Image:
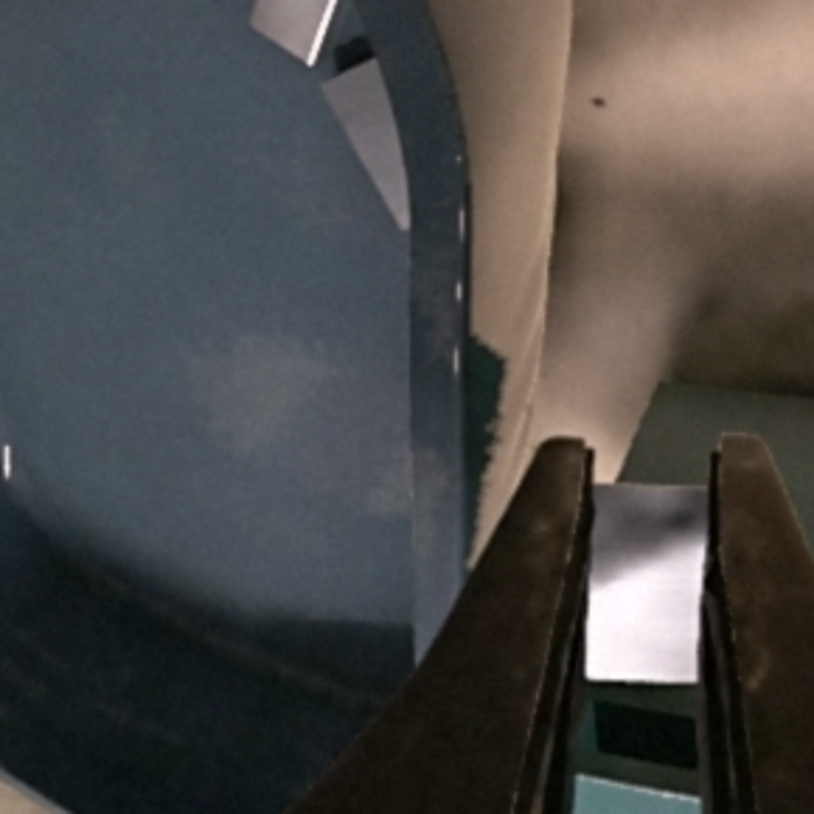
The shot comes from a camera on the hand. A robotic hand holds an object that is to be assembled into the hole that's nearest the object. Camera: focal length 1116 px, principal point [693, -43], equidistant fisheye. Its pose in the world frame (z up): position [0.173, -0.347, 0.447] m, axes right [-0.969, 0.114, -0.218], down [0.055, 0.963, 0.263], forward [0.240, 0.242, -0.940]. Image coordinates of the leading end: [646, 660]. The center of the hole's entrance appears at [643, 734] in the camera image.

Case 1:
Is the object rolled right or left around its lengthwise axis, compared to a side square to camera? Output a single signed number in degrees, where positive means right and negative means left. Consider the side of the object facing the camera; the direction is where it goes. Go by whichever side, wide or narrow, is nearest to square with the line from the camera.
1
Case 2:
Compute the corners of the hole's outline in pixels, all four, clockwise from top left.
[592, 698], [713, 720], [699, 771], [572, 746]
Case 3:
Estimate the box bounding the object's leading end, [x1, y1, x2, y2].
[582, 637, 709, 681]
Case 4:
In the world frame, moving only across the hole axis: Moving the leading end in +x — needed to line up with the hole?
yes
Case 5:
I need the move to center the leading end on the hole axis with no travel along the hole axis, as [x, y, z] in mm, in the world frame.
[0.6, -0.1, 0.2]
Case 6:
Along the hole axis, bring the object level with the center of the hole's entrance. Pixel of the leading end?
[649, 734]
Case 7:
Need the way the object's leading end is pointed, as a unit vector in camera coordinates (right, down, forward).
[-0.05, 0.98, 0.18]
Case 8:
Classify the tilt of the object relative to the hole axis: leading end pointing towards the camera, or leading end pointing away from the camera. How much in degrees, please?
5° towards
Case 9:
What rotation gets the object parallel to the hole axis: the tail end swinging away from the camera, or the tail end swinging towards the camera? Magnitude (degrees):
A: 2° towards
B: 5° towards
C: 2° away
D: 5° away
B
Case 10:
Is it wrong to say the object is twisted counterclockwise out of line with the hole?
No
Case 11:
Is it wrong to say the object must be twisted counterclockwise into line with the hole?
Yes
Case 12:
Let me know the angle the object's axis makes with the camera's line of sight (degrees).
43
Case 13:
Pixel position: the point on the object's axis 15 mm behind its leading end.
[650, 558]
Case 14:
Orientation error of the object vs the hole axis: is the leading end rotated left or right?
left
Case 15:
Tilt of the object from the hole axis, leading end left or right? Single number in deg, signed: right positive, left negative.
-4
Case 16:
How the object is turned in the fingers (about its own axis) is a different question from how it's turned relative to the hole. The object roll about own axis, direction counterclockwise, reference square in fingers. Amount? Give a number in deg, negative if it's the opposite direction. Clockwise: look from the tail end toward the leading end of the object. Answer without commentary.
1
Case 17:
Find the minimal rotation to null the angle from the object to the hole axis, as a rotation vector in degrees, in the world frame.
[-6, 1, 2]
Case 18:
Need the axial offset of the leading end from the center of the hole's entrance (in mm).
14
